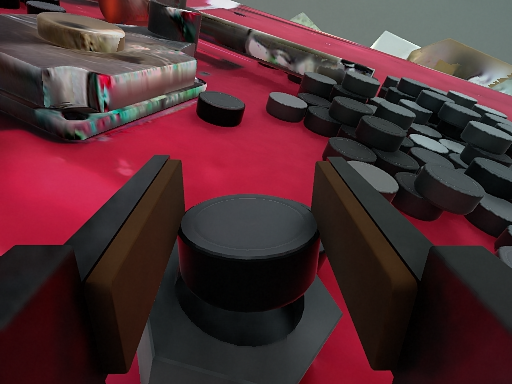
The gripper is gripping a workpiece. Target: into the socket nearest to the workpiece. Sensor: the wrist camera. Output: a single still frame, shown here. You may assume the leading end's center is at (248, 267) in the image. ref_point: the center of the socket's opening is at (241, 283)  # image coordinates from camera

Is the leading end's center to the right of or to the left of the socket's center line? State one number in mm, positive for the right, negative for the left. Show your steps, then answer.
Leading end at (248, 267), socket at (241, 283)
Gap along the axis ≈ 6.2 mm
Pushed straight in, it lands at (243, 283)
Its miss has a component of 1.1 px to the right
Scale that way ≈ 3.71 px/mm
Offset = 1.1 / 3.71 = 0.3 mm
Final answer: 0.3
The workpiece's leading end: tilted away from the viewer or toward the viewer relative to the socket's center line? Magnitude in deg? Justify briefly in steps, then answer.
Leading end at (248, 267)
10 mm back along its center line: (249, 233)
If it were straight, that would be at (258, 239)
The difference has a component of 3.4 px away from the viewer
At about 2.58 px/mm, that's 3.4 / 2.58 = 1.3 mm
Its top leans asin(1.3 / 10) = 7° that way, so its leading end points toward the viewer
Final answer: 7° toward
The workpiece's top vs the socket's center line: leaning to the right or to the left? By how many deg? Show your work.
Leading end at (248, 267)
10 mm back along its center line: (249, 233)
If it were straight, that would be at (258, 239)
The difference has a component of 11.2 px to the left
At about 4.06 px/mm, that's 11.2 / 4.06 = 2.8 mm
Its top leans asin(2.8 / 10) = 16° that way, so its leading end points to the right
Final answer: 16° left
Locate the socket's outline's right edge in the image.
(304, 307)
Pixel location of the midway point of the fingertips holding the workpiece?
(248, 187)
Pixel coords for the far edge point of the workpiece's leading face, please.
(262, 235)
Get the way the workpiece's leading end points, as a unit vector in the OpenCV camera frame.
[-0.02, 0.93, 0.37]
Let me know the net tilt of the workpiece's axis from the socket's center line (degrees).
18
